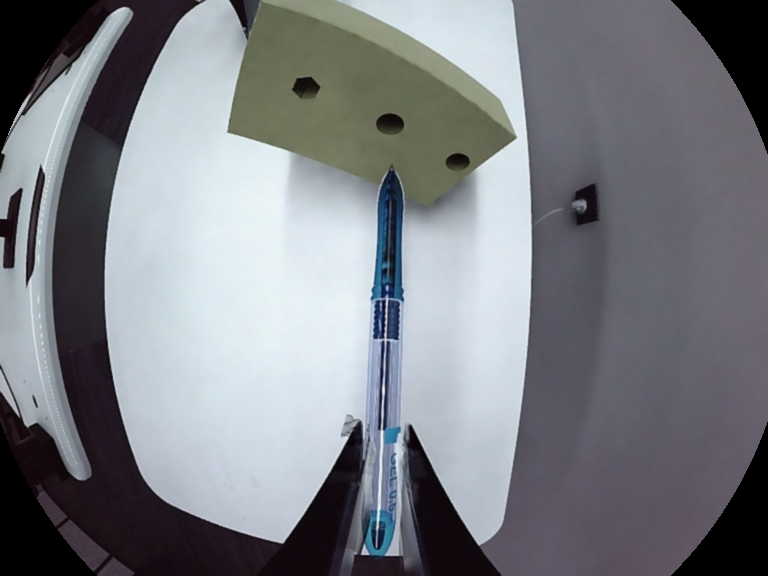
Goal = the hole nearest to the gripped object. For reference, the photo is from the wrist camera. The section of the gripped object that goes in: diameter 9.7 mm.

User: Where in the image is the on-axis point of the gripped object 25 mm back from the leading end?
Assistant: [390, 215]

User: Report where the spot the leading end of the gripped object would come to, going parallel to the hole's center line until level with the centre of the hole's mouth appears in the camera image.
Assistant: [393, 124]

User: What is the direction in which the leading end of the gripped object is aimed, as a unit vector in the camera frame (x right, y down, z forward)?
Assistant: [0.04, -0.95, 0.31]

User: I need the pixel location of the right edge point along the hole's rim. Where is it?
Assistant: [404, 125]

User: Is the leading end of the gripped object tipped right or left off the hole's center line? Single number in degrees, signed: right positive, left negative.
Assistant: -1

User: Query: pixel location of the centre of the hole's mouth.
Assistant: [390, 124]

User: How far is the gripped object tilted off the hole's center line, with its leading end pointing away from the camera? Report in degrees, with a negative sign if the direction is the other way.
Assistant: -3

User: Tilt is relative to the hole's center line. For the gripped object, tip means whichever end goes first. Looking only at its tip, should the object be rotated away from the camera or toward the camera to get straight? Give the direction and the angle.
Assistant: Away from the camera, 3°

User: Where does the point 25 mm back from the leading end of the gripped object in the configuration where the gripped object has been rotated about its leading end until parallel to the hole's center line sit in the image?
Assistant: [389, 213]

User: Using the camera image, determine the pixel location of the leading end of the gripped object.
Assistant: [391, 163]

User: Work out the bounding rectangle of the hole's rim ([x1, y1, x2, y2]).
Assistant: [376, 113, 404, 135]

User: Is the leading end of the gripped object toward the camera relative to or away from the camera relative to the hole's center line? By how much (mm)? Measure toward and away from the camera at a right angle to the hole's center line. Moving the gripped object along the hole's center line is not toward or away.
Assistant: Away, 0.2 mm

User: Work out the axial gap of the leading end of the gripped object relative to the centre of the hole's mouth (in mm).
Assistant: 27.3 mm

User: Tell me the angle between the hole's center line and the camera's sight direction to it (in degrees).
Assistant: 35 degrees

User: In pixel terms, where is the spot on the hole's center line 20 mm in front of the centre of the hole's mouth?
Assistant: [388, 151]
